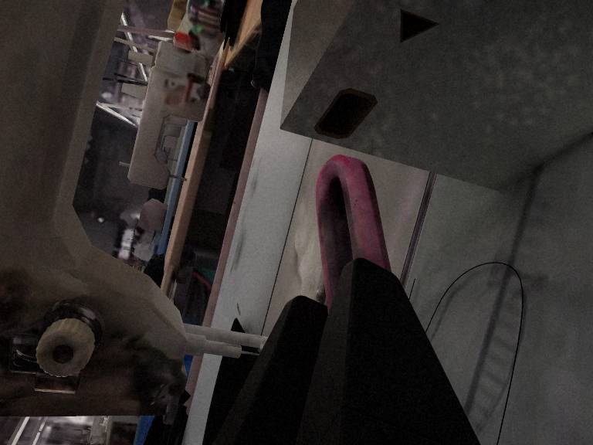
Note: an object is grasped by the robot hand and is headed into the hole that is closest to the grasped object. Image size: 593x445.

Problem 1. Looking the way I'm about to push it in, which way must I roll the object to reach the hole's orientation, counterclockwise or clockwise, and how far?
Counterclockwise, 10°.
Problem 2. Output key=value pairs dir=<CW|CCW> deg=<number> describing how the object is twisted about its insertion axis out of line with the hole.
dir=CW deg=10
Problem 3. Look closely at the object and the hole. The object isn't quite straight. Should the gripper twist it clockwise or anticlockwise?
anticlockwise
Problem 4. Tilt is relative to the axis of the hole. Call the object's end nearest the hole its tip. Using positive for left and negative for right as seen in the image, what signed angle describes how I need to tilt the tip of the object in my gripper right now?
-11°
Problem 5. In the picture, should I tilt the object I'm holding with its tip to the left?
No
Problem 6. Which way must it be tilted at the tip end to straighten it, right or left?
right
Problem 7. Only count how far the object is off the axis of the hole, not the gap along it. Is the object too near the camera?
Yes
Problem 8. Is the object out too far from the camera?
No
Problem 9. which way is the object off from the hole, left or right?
left
